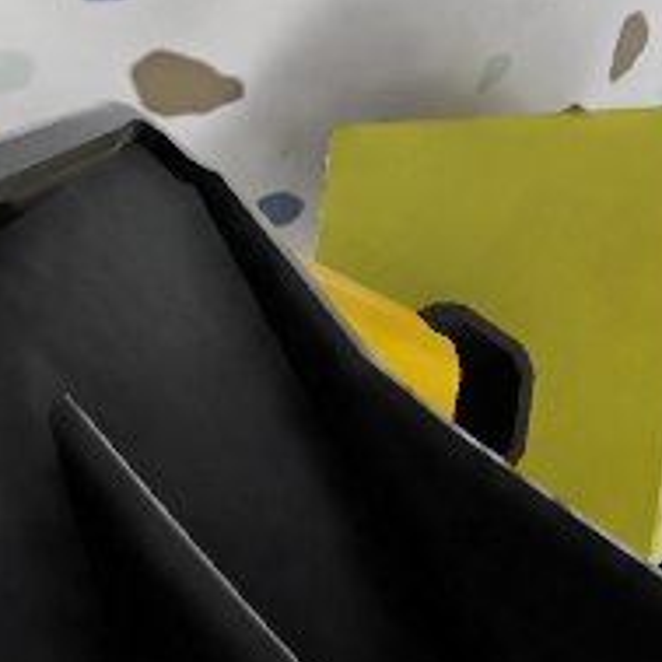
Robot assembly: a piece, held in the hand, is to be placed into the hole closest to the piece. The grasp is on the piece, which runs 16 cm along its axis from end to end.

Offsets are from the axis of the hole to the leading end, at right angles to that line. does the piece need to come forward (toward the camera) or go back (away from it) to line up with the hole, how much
back, 2 mm

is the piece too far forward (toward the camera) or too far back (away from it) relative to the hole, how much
too far forward, 2 mm

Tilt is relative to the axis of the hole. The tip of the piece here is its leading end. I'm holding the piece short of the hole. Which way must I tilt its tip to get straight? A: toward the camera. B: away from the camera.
B

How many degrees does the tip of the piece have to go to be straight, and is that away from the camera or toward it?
18°, away from the camera

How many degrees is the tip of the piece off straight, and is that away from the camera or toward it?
18°, toward the camera
